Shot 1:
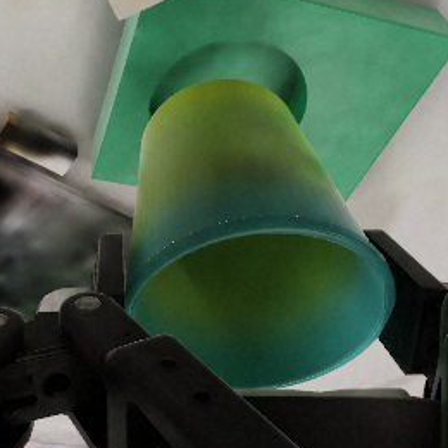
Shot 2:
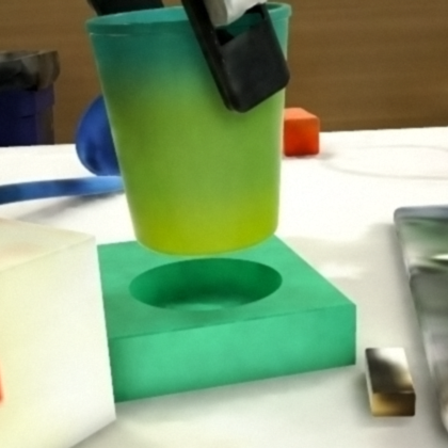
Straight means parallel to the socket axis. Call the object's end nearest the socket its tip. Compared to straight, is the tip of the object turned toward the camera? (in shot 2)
No

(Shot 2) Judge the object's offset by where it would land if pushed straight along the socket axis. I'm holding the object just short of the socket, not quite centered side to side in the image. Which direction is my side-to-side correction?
Leftward.

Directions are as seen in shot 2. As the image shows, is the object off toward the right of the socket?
Yes

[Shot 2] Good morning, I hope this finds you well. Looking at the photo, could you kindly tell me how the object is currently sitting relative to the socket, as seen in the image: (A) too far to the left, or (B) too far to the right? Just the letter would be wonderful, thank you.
B

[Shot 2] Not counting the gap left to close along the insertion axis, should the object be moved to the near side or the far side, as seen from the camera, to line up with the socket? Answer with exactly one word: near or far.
far
